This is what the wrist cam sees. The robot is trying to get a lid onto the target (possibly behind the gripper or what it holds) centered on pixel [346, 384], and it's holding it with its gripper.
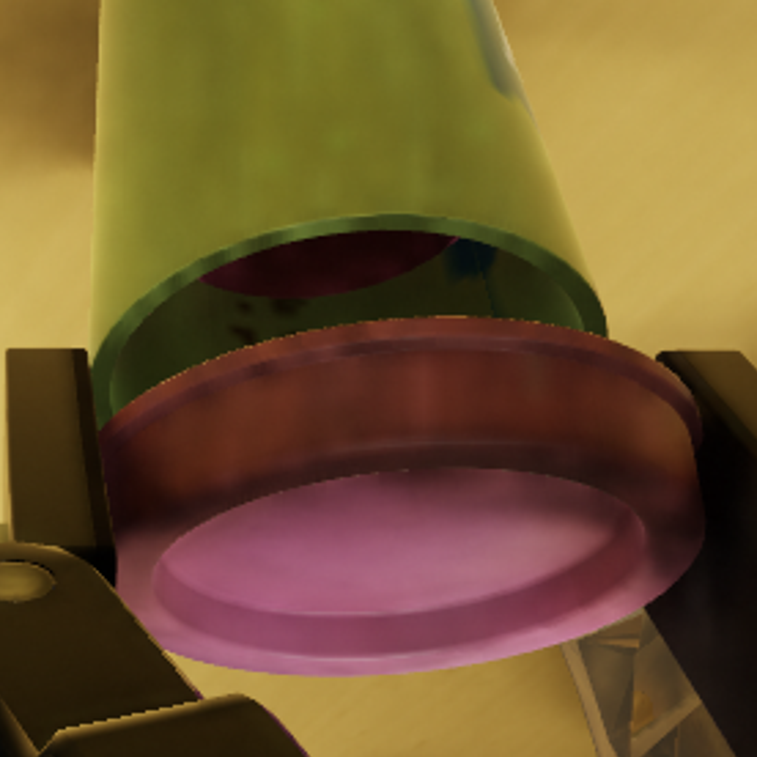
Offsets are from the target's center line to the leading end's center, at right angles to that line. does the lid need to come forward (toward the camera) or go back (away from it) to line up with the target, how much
back, 6.5 mm
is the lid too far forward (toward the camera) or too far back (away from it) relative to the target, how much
too far forward, 6.5 mm
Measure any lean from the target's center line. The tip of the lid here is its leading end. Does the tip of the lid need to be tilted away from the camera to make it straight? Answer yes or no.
yes
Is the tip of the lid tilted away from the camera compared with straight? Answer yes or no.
no
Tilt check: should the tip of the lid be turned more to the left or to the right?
left
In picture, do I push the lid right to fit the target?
No
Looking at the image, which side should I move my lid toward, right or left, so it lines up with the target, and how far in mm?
Left, 2.0 mm
